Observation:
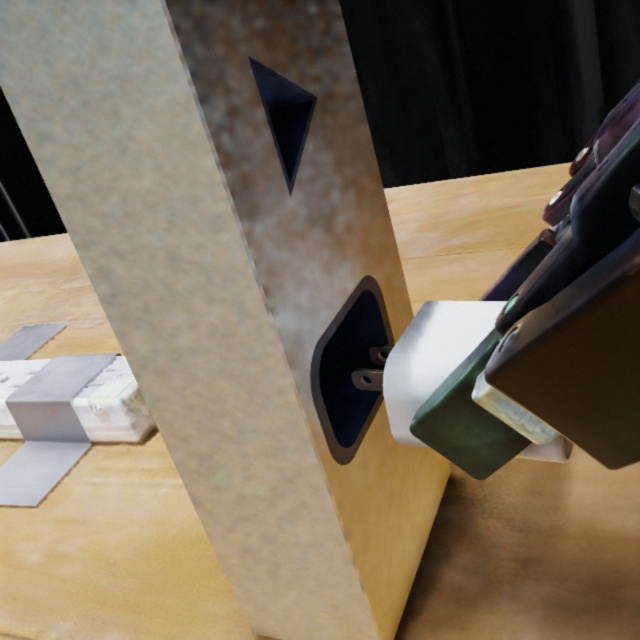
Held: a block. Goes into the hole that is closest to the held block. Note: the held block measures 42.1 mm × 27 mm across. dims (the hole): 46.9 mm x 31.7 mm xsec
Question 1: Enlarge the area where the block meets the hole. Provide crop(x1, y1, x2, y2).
crop(200, 180, 530, 510)
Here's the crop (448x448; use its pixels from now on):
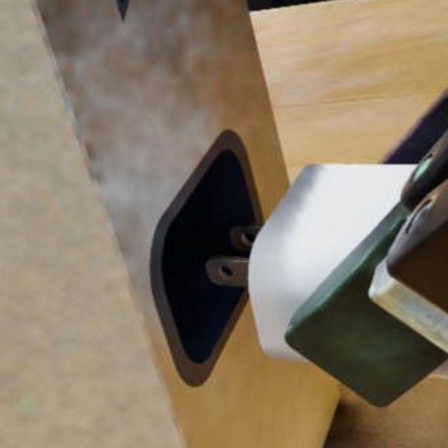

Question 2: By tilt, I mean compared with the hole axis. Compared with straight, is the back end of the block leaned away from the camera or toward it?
Toward the camera

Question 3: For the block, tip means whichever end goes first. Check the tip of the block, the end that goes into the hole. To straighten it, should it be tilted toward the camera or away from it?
Toward the camera

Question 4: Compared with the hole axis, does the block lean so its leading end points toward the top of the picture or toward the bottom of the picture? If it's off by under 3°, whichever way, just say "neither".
up

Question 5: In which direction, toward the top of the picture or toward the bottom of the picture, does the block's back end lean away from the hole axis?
down

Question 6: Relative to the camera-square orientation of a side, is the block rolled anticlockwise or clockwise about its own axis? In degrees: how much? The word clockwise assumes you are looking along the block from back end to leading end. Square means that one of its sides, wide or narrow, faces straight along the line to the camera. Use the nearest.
34° anticlockwise

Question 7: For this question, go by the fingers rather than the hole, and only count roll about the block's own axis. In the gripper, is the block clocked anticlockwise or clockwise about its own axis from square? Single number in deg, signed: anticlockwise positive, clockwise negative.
-1

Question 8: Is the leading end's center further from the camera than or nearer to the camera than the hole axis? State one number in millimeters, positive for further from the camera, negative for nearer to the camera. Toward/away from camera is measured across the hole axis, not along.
0

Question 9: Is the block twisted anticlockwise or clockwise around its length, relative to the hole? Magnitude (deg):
1° clockwise
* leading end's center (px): (220, 252)
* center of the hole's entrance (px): (215, 251)
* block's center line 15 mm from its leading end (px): (287, 256)
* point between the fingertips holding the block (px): (360, 288)
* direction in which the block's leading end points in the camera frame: [-0.87, -0.02, 0.49]
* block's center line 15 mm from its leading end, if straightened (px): (288, 252)
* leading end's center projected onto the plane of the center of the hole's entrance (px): (215, 252)
